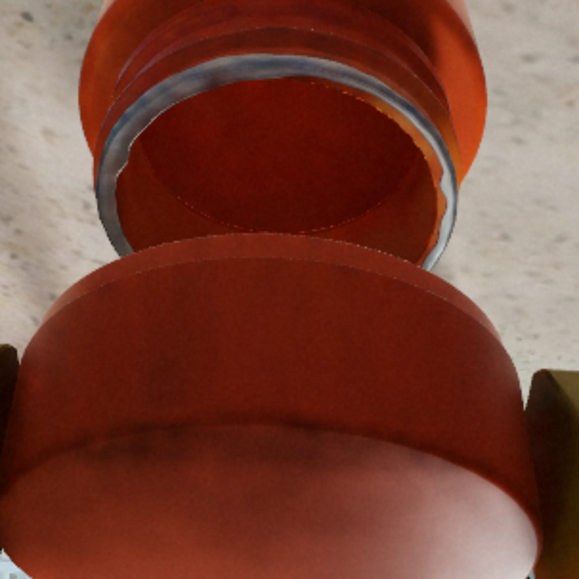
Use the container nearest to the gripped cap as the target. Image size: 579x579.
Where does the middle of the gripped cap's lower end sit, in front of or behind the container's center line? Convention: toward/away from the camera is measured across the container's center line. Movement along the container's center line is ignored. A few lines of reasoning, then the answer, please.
Leading end at (266, 381), container at (273, 213)
Gap along the axis ≈ 15.6 mm
Pushed straight on, it lands at (271, 275)
Its miss has a component of 61.8 px away from the viewer
Scale that way ≈ 6.16 px/mm
Offset = 61.8 / 6.16 = 10.0 mm
Final answer: Behind

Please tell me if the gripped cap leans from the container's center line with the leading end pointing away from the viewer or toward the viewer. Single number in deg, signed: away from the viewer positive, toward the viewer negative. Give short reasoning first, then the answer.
If it were straight, the gripped cap would be seen about 53° from end-on
It's seen about 59° from end-on
Its tail end leans 59 - 53 = 6° away from the viewer, so its leading end points toward the viewer
Final answer: -6

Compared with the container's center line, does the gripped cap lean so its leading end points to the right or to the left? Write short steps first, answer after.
Leading end at (266, 381)
10 mm back along its center line: (264, 471)
If it were straight, that would be at (261, 464)
The difference has a component of 2.9 px to the right
At about 10.17 px/mm, that's 2.9 / 10.17 = 0.3 mm
Its tail end leans asin(0.3 / 10) = 2° that way, so its leading end points to the left
Final answer: Left

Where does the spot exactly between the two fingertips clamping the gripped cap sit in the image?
(266, 398)

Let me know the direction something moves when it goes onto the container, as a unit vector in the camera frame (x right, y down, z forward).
[0.08, -0.61, 0.79]

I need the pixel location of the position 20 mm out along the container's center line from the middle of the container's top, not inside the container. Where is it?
(266, 353)

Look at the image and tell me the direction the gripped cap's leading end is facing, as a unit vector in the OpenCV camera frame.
[0.05, -0.70, 0.71]

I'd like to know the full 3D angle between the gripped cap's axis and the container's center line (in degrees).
7°
